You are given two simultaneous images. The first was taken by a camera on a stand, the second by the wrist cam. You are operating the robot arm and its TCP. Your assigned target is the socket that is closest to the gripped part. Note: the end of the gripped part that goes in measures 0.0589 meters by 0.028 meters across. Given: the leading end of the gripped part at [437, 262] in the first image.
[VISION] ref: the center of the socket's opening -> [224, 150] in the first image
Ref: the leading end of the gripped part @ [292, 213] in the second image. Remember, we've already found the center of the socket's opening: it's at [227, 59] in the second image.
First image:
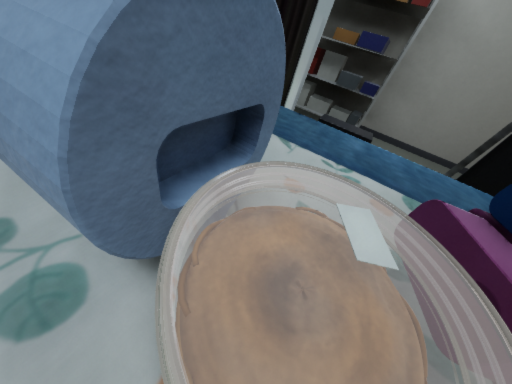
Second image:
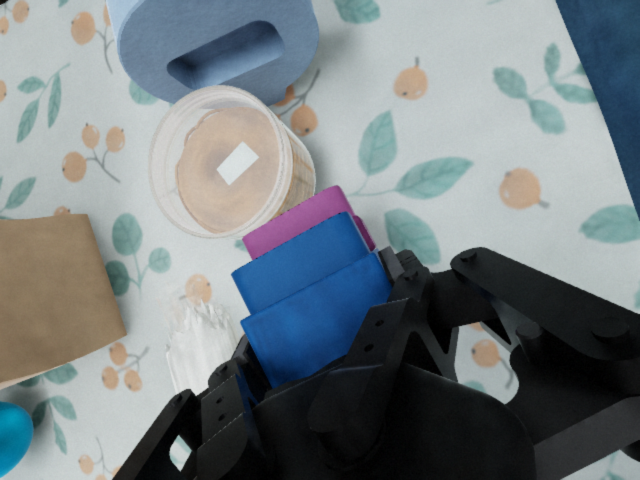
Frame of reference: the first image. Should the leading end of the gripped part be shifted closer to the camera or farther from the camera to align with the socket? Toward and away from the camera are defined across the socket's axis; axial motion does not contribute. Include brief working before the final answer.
The first image: leading end at [437, 262], socket at [224, 150]
The second image: leading end at [292, 213], socket at [227, 59]
Let g be the gap along the axis, d the offset away from the first image's camera, and s the offset downward in the first image
s ≈ -2.0 mm
In the first image it looks 86.6 mm out along the axis: 0.88 g + 0.48 d + 0.01 s = 86.6
In the second image it looks 13.0 mm across the axis (right is positive): 0.97 d - 0.22 s = 13.0
Solving: g = 91.4 mm, d = 12.9 mm
Answer: Closer
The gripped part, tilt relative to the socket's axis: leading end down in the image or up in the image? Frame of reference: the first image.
Down
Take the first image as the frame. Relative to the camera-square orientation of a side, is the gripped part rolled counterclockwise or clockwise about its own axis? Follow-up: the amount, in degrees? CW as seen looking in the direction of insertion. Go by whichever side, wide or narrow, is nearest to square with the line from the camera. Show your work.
Across its leading end, its midline runs from [408, 279] to [475, 240]
Square to the camera, that would run from [421, 295] to [454, 228]
So it's rolled about 35° counterclockwise
Answer: 35 degrees counterclockwise
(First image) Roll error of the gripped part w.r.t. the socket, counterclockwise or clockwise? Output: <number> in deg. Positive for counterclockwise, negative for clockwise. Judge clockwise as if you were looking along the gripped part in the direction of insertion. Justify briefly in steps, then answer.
Across its leading end, its midline runs from [408, 279] to [475, 240]
Matched to the socket, that would run from [407, 277] to [477, 242]
So it's rolled about 3° clockwise
Answer: -3
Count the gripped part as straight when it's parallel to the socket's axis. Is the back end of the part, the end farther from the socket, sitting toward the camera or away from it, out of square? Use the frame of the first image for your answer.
Away from it
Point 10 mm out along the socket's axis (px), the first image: [243, 161]
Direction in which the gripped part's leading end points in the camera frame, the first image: [-0.91, -0.40, 0.07]
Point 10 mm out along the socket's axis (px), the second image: [231, 76]
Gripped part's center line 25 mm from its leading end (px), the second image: [313, 254]
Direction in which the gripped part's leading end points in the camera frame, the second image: [-0.46, -0.89, 0.09]
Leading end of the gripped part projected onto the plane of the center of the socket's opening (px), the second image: [250, 56]
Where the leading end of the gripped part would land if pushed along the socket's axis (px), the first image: [237, 153]
